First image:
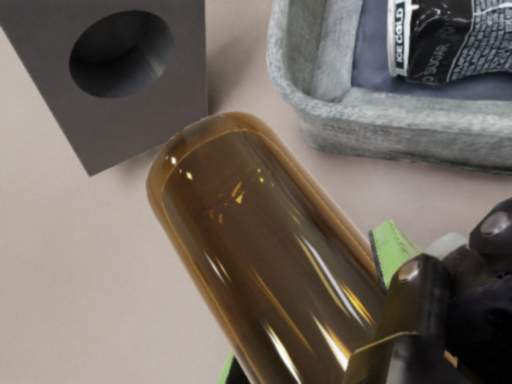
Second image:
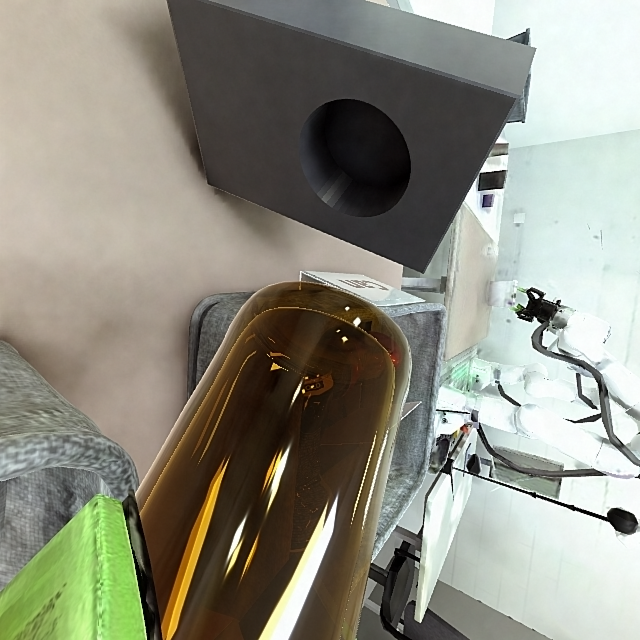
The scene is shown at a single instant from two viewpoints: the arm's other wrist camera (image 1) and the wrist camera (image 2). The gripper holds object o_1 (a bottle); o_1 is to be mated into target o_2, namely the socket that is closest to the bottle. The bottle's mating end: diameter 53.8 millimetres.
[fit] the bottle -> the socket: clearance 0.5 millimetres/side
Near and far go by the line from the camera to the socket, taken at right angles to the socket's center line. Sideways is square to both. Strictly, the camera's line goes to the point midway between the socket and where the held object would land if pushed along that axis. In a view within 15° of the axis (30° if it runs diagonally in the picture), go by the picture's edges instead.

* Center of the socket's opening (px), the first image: (125, 58)
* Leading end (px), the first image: (205, 159)
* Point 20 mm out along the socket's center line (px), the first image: (142, 86)
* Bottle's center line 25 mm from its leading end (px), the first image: (240, 210)
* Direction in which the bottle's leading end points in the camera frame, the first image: [-0.54, -0.72, 0.43]
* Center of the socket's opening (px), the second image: (351, 165)
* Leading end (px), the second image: (329, 330)
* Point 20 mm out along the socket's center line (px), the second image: (333, 189)
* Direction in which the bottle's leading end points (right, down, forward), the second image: [0.33, -0.79, 0.52]
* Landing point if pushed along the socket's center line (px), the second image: (410, 186)
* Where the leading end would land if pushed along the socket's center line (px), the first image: (111, 12)
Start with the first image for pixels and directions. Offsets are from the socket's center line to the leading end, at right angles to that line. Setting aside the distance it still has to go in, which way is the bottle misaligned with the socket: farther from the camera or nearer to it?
Nearer
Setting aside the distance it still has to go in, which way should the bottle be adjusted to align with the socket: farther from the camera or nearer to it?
Farther
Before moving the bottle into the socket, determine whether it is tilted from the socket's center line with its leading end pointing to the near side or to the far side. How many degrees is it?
Far side, 6.8°
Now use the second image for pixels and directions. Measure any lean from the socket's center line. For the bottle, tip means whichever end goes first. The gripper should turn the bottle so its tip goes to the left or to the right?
So the tip goes to the right.
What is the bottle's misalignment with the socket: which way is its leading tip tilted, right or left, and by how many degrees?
Left, 7.0 degrees
